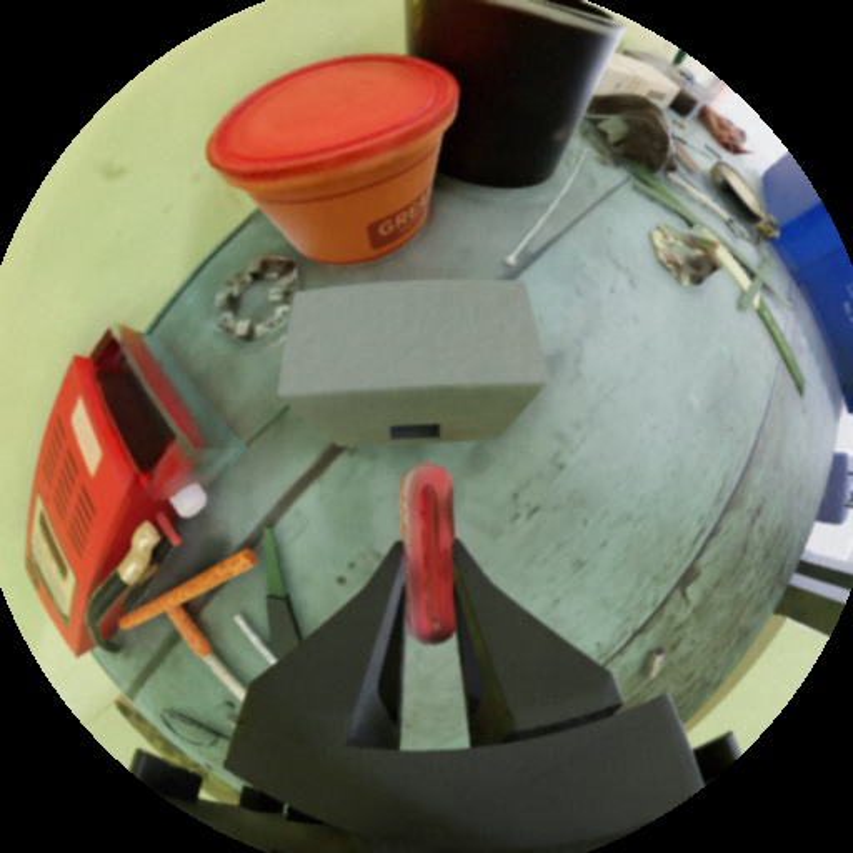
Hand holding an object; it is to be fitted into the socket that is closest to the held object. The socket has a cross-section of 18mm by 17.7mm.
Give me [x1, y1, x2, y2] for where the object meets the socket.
[290, 370, 560, 640]
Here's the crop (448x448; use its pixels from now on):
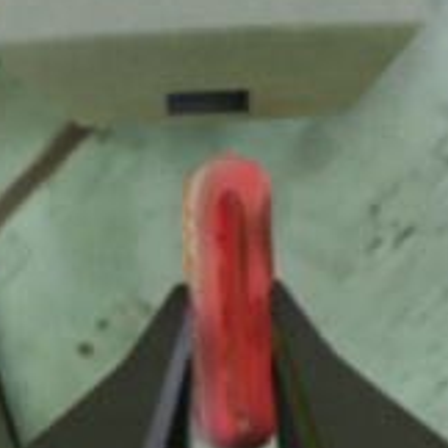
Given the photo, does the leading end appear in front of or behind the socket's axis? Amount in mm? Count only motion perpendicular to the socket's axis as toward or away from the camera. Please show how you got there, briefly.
Leading end at (222, 157), socket at (206, 103)
Gap along the axis ≈ 10.1 mm
Pushed straight in, it lands at (220, 112)
Its miss has a component of 8.9 px away from the viewer
Scale that way ≈ 1.17 px/mm
Offset = 8.9 / 1.17 = 7.6 mm
Answer: Behind, 7.6 mm
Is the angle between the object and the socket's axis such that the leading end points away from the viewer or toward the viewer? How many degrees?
Toward, 5°
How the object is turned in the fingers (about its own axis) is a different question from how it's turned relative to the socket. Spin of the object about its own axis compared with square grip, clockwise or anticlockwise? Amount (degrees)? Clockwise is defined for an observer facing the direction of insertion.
Clockwise, 9°
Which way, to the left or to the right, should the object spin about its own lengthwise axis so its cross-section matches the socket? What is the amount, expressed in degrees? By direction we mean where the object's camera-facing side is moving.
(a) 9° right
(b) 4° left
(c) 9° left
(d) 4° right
c
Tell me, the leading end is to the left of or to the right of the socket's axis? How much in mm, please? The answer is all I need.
Right, 2.9 mm
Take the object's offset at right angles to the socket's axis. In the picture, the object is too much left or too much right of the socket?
Too much right
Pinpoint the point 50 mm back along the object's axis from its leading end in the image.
(231, 382)
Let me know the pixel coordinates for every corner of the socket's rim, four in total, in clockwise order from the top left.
(156, 93), (252, 89), (248, 112), (167, 115)
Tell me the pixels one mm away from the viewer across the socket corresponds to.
1.3
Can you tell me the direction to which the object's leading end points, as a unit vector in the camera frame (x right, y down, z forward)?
[-0.04, -0.98, 0.19]
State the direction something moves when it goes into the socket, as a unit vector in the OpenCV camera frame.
[-0.05, -0.96, 0.27]
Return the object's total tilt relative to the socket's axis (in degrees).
5°
